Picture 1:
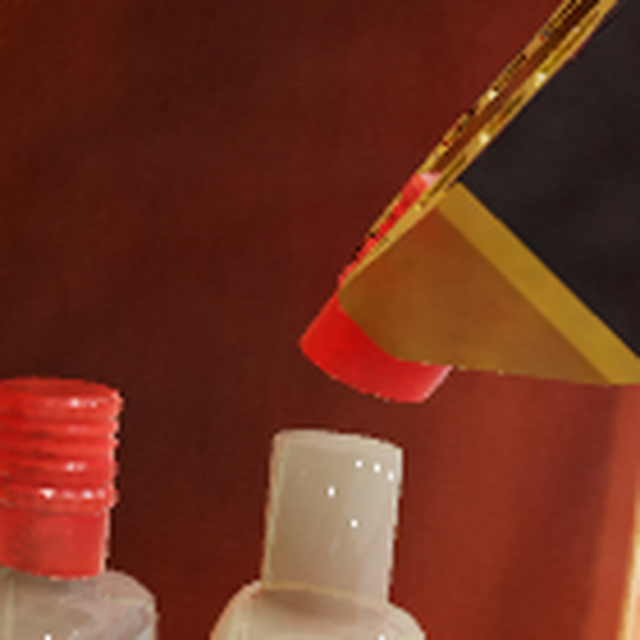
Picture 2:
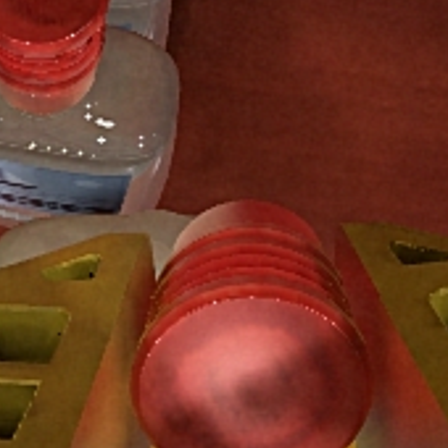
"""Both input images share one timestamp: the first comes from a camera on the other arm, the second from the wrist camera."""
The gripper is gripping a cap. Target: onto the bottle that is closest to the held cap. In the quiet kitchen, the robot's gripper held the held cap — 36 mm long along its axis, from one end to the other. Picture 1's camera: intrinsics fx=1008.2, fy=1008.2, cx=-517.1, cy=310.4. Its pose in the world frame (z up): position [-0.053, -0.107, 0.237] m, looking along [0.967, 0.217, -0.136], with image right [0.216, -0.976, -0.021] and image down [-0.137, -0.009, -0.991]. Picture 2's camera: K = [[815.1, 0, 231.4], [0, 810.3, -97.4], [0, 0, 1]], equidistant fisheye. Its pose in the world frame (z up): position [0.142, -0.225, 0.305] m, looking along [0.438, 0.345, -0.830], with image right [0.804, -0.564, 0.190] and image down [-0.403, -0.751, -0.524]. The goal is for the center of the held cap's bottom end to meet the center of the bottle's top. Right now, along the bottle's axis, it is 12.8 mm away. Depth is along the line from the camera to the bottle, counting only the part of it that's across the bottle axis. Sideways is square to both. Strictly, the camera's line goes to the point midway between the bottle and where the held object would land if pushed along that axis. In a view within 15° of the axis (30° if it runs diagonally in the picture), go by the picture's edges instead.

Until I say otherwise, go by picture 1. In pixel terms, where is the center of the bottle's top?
(336, 443)

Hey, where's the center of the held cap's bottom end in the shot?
(361, 369)

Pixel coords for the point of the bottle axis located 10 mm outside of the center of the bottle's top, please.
(341, 391)

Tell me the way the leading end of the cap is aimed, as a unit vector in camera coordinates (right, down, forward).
[-0.14, 0.82, 0.55]

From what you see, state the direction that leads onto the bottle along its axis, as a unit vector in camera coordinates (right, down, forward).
[0.02, 0.99, 0.14]

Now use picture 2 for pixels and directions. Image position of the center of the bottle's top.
(158, 270)

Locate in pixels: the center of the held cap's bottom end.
(247, 272)

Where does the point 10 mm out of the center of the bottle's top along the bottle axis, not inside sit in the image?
(166, 262)

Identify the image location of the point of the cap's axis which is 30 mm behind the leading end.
(251, 367)

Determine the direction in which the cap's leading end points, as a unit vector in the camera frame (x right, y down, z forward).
[0.01, 0.12, 0.99]

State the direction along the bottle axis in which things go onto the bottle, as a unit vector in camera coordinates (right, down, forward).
[-0.19, 0.52, 0.83]

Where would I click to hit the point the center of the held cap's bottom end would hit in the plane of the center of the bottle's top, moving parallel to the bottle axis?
(229, 281)

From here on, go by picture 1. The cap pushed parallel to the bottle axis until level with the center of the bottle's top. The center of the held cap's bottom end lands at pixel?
(354, 434)

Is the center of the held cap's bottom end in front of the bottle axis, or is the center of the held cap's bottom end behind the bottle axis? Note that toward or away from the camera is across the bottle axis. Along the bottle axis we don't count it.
Behind

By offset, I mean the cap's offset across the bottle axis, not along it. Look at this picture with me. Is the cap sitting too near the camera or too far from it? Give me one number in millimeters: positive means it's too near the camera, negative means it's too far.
-10.3 mm

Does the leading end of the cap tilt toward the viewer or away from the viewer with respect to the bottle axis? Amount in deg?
Away, 14.3°

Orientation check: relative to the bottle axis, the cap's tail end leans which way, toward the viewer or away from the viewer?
Toward

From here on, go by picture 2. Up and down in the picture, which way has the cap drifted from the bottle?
Down

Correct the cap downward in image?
No
